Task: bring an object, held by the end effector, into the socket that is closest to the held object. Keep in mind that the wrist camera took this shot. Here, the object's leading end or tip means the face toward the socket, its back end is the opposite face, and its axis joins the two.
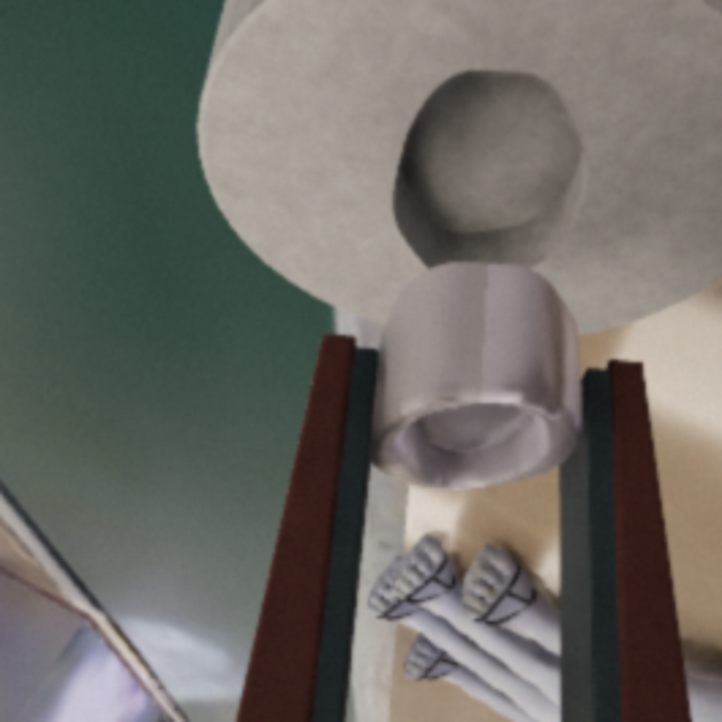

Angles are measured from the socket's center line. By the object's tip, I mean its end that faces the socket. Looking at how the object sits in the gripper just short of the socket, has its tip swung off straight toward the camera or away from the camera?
Its tip has swung 6° toward the camera.
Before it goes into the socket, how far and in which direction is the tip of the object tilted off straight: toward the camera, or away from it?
6° toward the camera
